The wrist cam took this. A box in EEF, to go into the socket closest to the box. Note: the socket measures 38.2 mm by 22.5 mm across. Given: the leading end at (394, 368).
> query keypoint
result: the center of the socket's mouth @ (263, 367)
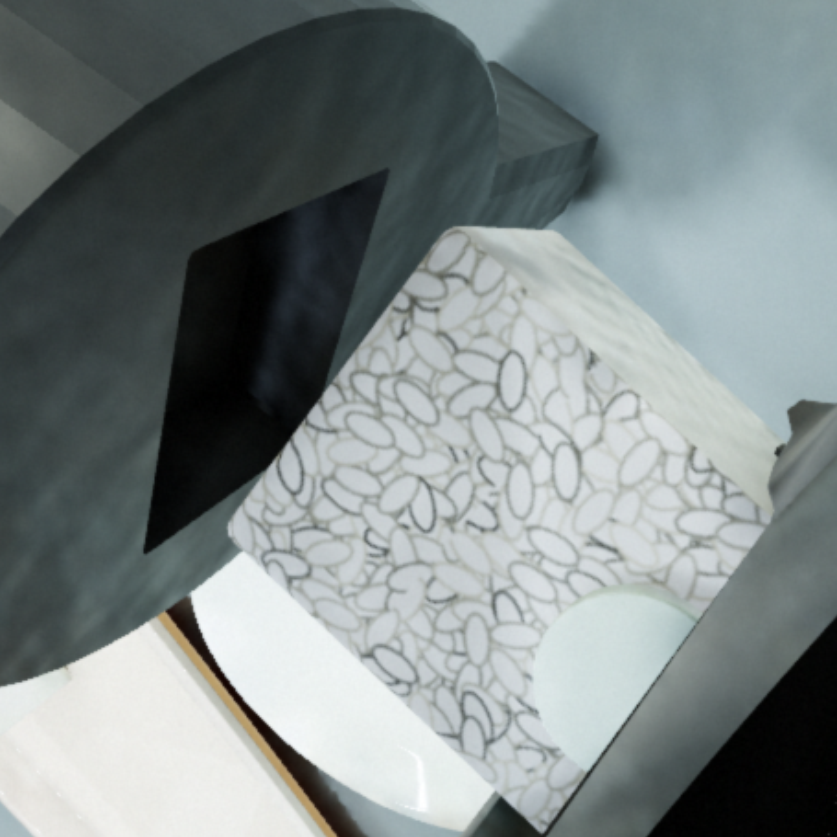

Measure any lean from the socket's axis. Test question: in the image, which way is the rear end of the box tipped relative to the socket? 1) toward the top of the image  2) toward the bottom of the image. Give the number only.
2
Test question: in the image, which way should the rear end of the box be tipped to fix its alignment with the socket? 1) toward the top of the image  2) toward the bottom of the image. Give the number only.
1
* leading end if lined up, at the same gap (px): (340, 422)
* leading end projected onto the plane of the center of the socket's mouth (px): (320, 316)
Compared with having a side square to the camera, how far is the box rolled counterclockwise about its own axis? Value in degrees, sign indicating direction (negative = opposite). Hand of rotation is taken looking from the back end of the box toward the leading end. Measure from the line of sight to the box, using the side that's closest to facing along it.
+26.9
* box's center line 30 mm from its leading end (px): (620, 580)
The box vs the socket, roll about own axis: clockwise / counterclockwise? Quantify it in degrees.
clockwise, 21.4°
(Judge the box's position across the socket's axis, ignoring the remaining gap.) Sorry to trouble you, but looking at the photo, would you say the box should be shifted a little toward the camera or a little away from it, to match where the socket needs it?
toward
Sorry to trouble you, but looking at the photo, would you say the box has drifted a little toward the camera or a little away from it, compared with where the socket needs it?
away
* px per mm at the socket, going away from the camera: 4.7
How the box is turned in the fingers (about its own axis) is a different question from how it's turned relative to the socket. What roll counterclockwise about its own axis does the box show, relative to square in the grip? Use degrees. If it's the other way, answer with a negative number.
-5.6
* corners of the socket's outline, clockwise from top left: (189, 252), (391, 166), (308, 438), (142, 557)
